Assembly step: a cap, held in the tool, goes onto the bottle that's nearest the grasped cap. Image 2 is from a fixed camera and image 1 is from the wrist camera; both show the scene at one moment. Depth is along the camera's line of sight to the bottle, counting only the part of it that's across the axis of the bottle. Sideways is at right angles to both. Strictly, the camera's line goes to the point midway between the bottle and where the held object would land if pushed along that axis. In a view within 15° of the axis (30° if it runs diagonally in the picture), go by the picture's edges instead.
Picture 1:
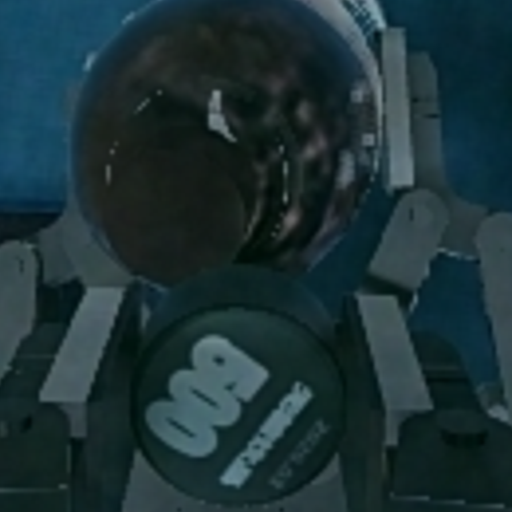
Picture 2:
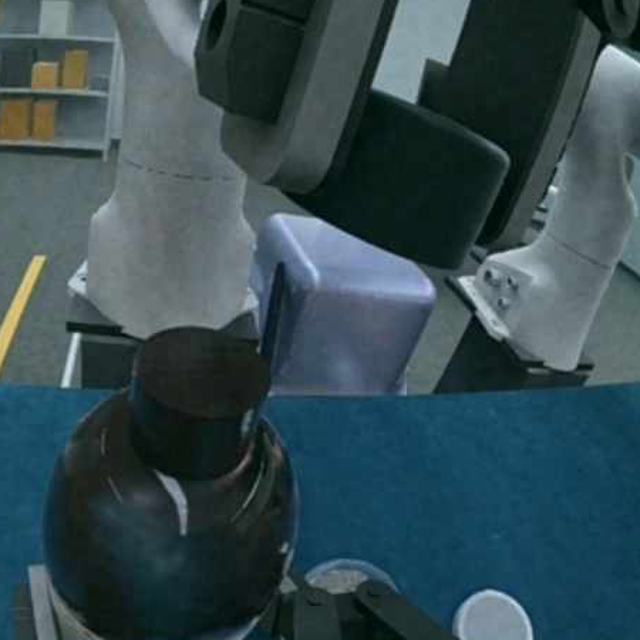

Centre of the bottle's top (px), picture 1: [173, 218]
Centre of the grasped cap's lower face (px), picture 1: [240, 360]
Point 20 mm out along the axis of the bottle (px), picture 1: [147, 258]
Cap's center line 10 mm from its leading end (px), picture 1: [238, 391]
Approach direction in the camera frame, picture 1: [0.14, -0.24, 0.96]
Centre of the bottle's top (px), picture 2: [203, 366]
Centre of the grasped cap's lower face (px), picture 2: [370, 217]
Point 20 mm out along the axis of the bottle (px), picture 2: [225, 262]
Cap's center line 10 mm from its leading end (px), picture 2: [398, 149]
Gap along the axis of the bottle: 33 mm
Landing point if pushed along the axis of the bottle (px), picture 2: [306, 399]
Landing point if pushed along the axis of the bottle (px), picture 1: [267, 279]
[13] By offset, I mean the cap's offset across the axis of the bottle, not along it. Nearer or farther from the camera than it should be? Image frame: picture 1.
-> farther
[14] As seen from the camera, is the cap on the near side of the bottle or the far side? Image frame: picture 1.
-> far
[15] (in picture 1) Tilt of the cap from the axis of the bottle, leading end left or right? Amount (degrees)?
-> Left, 6°
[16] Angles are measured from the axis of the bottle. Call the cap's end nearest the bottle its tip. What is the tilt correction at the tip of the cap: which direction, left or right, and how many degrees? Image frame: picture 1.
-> Right, 6°
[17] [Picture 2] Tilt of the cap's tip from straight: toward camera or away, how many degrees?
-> Toward, 3°
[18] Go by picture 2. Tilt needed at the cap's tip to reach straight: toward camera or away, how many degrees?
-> Away, 3°
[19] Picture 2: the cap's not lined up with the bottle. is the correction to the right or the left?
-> to the left
